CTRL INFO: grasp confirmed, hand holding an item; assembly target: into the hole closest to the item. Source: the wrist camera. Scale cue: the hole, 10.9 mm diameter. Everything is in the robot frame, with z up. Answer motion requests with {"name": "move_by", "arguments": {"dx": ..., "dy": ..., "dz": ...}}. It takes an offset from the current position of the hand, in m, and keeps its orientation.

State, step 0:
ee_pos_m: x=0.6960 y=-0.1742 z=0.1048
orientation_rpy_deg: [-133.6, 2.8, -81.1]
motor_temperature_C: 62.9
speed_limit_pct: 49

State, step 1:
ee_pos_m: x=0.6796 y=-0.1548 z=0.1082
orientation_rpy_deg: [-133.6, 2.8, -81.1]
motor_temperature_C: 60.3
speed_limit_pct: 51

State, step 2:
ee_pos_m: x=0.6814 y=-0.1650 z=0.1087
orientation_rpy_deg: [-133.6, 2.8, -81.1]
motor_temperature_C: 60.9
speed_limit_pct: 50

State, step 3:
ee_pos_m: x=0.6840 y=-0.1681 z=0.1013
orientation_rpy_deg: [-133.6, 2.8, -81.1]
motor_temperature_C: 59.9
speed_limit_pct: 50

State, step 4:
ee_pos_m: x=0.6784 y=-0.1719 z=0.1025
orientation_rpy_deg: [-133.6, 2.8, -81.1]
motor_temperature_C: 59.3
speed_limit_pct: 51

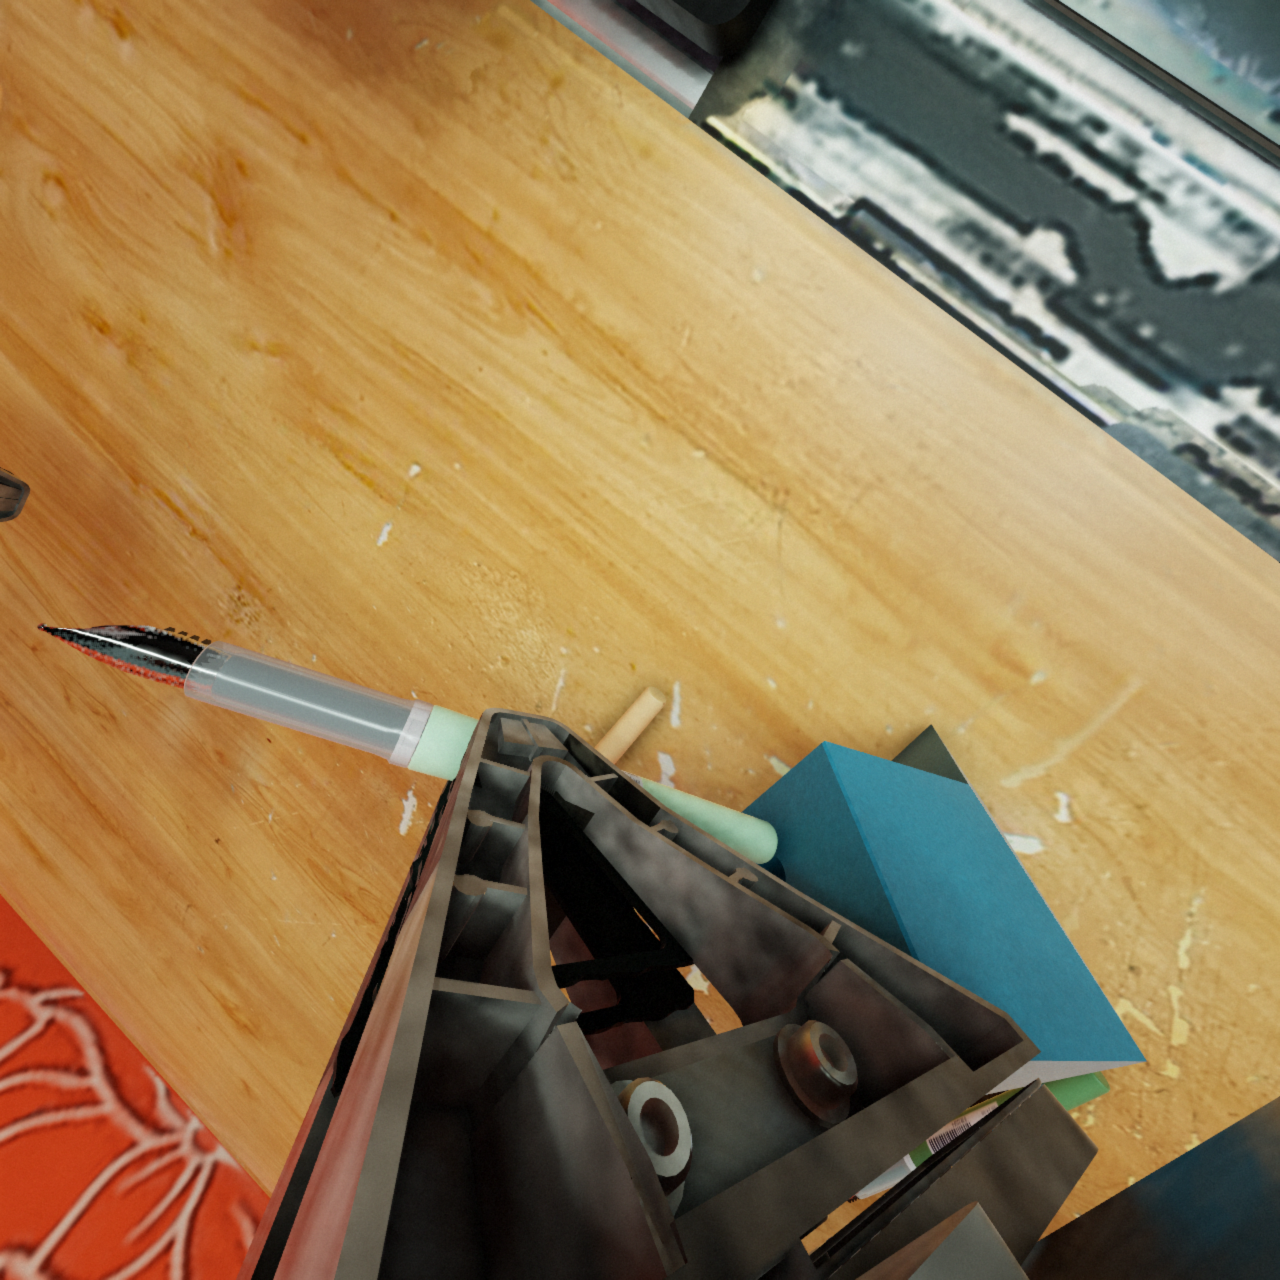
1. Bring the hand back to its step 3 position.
{"name": "move_by", "arguments": {"dx": 0.0056, "dy": 0.0038, "dz": -0.0012}}

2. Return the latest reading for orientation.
[-133.6, 2.8, -81.1]
